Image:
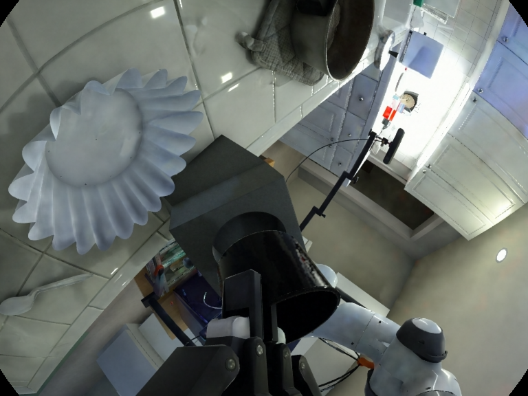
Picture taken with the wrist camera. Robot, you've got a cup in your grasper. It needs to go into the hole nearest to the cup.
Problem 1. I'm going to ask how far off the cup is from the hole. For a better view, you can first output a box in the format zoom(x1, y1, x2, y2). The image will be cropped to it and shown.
zoom(120, 120, 360, 360)
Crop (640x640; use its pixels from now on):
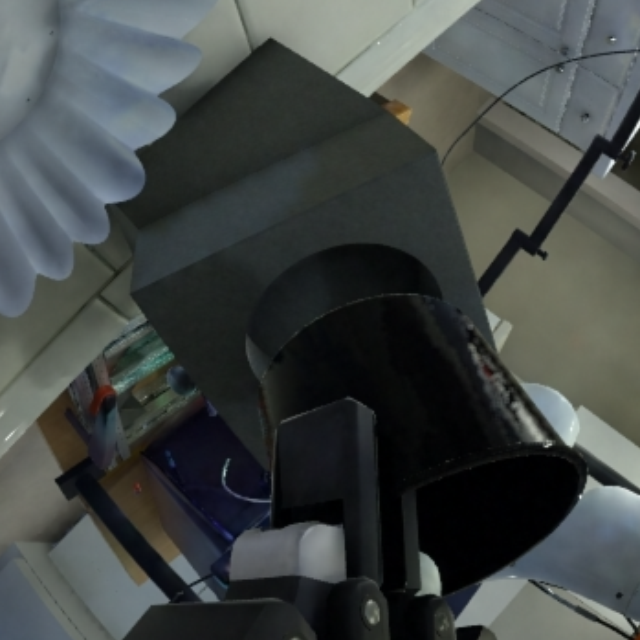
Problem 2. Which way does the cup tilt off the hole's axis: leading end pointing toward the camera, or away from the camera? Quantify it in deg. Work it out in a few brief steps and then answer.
If it were straight, the cup would be seen about 45° from end-on
It's seen about 50° from end-on
Its rear end leans 50 - 45 = 5° away from the camera, so its leading end points toward the camera
So: Toward, 5 degrees
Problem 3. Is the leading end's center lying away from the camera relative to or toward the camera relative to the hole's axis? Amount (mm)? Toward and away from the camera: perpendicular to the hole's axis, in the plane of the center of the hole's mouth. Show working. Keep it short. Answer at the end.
Leading end at (370, 379), hole at (348, 334)
Gap along the axis ≈ 33.7 mm
Pushed straight in, it lands at (342, 318)
Its miss has a component of 17.3 px toward the camera
Scale that way ≈ 2.19 px/mm
Offset = 17.3 / 2.19 = 7.9 mm
So: Toward, 7.9 mm
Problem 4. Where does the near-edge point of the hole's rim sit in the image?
(312, 253)
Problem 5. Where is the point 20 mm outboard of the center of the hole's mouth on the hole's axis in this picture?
(364, 369)
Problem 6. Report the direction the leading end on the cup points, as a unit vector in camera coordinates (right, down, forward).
[-0.32, -0.48, 0.81]
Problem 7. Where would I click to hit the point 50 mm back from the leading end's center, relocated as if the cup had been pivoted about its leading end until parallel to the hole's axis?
(430, 505)
